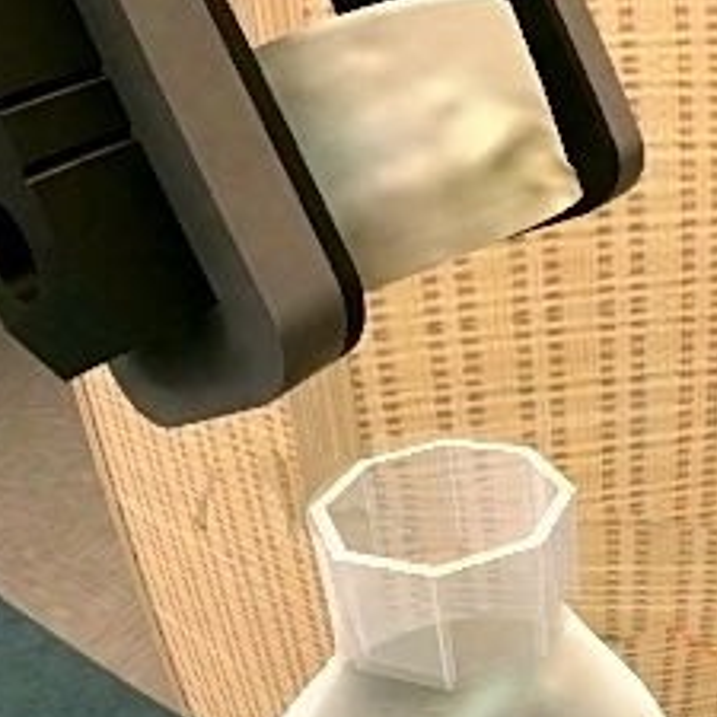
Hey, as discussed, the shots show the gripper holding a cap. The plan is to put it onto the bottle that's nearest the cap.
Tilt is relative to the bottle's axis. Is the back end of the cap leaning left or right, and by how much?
Left, 12.5°
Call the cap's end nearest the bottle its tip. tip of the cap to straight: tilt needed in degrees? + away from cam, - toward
+6.2°
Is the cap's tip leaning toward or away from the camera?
It's leaning toward the camera.
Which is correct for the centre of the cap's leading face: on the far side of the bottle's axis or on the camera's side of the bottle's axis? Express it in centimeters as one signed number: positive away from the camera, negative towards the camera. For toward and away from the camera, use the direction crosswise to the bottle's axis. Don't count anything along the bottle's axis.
-0.51
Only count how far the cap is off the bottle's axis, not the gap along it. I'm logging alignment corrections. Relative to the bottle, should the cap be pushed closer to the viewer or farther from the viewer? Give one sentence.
It should be pushed farther from the viewer.
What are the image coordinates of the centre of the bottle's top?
(440, 498)
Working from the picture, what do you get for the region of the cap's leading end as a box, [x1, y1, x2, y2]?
[206, 189, 582, 334]
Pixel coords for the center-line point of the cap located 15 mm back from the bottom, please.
(324, 79)
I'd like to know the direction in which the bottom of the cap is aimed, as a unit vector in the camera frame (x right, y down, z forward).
[0.33, 0.86, 0.40]
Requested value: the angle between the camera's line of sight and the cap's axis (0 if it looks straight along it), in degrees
83.6°
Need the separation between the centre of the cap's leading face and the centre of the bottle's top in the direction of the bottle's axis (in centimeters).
2.57 cm
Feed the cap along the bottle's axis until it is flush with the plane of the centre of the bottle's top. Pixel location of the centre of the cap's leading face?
(428, 527)
